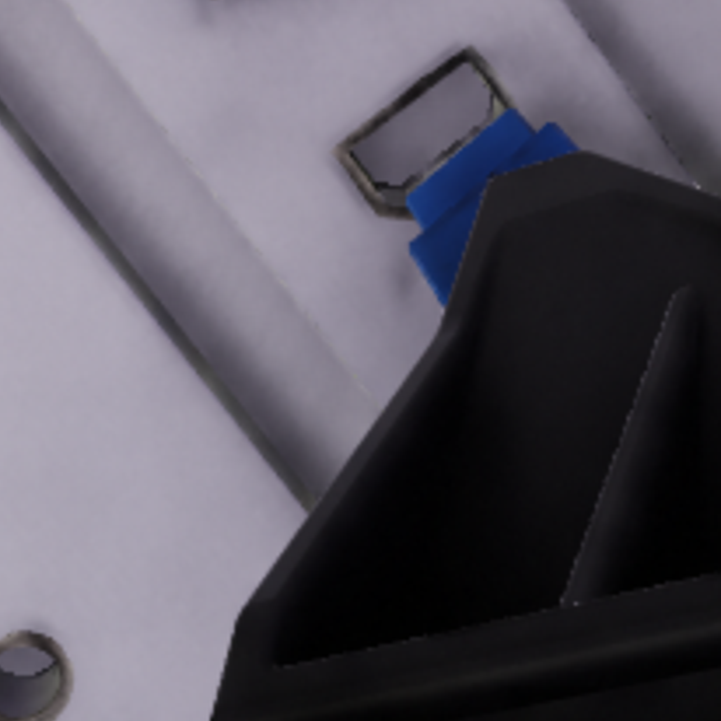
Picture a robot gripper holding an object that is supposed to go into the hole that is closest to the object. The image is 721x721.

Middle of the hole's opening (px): (434, 140)
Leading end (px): (477, 174)
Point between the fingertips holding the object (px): (568, 214)
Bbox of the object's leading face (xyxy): [408, 107, 540, 232]
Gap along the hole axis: 17.7 mm
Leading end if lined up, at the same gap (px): (461, 179)
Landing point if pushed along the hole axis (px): (448, 136)
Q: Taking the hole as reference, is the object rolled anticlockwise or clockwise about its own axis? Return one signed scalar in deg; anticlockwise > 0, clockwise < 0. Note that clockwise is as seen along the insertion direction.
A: 4
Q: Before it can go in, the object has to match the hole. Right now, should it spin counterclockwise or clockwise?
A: clockwise
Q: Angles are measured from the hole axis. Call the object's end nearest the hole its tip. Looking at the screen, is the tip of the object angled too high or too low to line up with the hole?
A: Too high
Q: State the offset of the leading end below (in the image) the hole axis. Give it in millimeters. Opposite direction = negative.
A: -0.4
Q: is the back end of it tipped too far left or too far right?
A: right
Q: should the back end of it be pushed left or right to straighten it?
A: left
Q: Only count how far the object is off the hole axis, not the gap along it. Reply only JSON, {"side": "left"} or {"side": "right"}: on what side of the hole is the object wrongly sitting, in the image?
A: {"side": "right"}
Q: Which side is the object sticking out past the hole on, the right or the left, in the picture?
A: right
